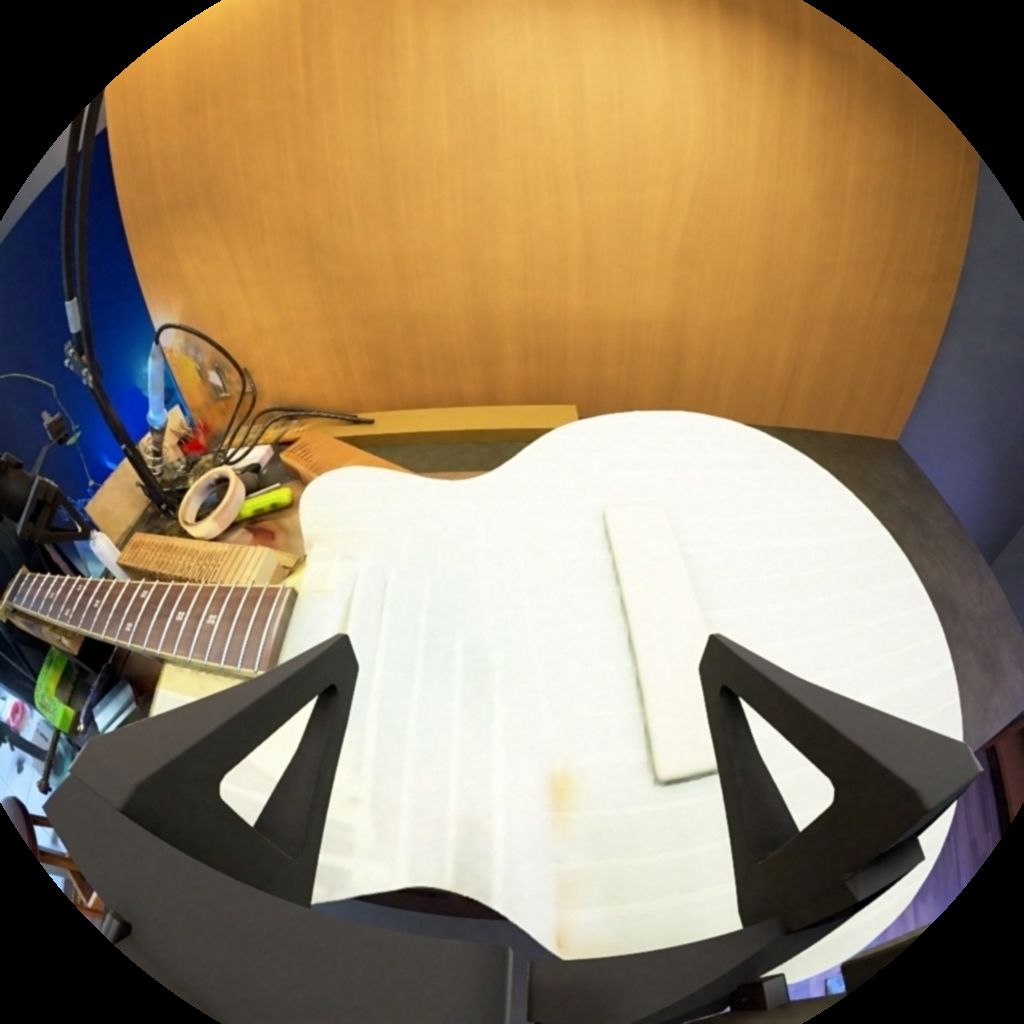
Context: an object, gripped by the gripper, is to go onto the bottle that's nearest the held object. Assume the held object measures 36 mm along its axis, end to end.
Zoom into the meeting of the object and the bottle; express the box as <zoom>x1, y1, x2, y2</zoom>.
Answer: <zoom>40, 480, 140, 580</zoom>
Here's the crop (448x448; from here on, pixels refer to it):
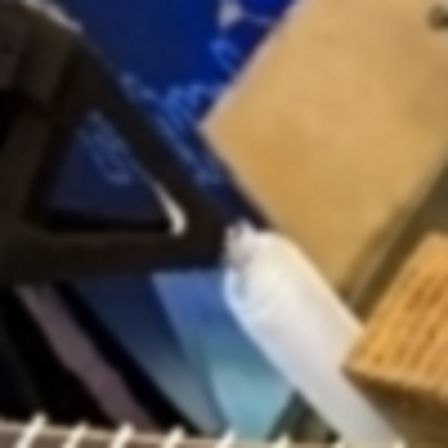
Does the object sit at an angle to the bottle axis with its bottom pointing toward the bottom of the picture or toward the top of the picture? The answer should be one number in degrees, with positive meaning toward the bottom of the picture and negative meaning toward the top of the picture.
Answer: +3.0
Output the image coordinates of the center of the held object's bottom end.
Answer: x=211, y=251
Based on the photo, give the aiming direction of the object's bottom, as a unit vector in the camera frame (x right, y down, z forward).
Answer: [0.05, 0.75, 0.66]
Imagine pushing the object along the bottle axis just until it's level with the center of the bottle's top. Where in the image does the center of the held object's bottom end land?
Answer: x=215, y=256
